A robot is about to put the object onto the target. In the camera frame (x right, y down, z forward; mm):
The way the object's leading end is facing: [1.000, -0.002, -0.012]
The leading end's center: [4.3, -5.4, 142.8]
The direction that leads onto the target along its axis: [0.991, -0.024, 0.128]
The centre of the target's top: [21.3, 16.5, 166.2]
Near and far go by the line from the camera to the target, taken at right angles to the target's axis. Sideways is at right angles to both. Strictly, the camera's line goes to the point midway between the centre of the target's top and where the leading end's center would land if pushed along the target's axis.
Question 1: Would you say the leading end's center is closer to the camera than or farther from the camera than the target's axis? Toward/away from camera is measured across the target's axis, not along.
Closer

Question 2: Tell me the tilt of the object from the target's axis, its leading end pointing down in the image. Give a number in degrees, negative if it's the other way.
1.5

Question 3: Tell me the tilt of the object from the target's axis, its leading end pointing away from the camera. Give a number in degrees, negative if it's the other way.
-8.0

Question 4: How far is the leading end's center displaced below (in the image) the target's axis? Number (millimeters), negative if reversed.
-21
